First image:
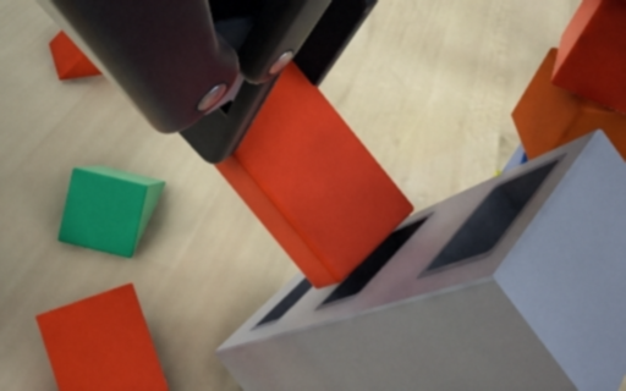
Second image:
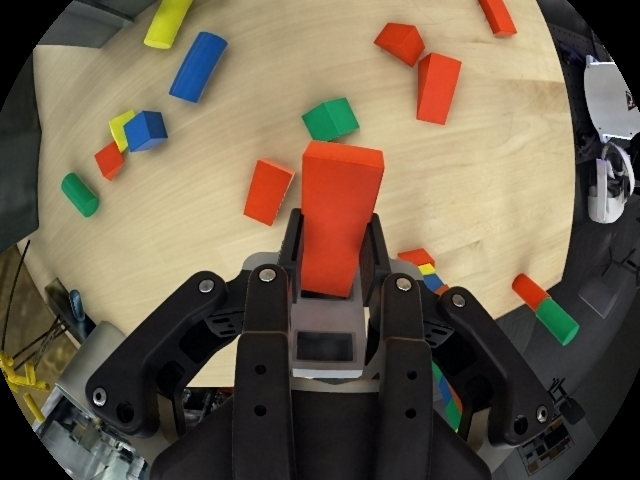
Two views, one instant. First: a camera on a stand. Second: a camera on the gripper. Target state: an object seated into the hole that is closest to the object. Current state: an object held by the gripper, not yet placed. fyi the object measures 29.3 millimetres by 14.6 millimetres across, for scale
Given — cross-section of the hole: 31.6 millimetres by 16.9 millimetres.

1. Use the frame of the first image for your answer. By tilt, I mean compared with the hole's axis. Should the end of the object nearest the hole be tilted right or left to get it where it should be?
left
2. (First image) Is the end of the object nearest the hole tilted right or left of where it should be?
right
